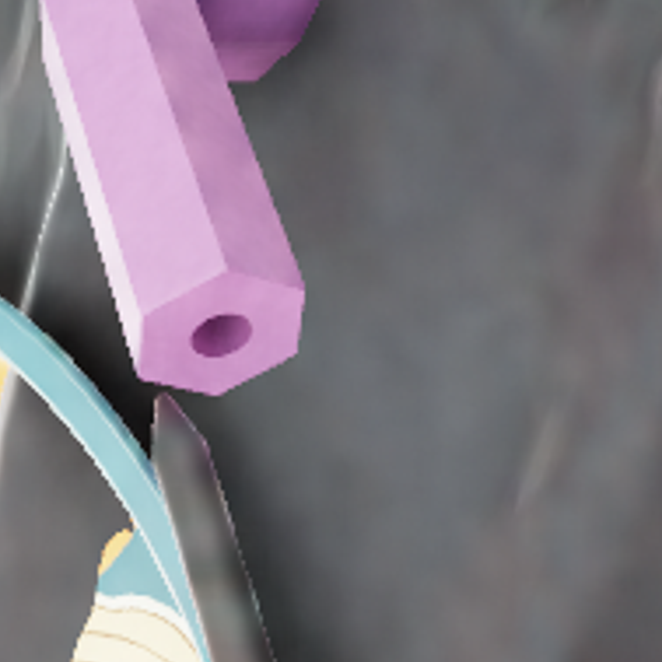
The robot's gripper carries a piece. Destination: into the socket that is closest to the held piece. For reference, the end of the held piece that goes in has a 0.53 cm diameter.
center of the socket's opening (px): (221, 335)
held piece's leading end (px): (162, 398)
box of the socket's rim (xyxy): [190, 313, 252, 357]
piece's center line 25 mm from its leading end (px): (225, 602)
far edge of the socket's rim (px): (227, 355)
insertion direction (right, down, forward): [-0.27, -0.80, 0.54]
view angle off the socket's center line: 51 degrees
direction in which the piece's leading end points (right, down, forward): [-0.26, -0.76, 0.60]
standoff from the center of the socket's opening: 3 mm
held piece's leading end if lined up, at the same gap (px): (230, 361)
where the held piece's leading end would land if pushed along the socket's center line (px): (154, 372)
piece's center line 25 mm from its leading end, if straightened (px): (228, 613)
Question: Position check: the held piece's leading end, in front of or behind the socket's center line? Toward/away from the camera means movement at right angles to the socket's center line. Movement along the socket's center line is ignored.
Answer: behind
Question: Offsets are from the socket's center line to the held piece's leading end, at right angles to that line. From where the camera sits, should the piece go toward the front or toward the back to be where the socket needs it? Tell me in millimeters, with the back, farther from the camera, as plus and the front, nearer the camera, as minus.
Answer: -2 mm
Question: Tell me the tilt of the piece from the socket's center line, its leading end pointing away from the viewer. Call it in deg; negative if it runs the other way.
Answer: 4
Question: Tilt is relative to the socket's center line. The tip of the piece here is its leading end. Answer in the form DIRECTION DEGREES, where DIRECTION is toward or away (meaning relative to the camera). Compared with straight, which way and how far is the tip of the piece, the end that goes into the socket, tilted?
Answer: away 4
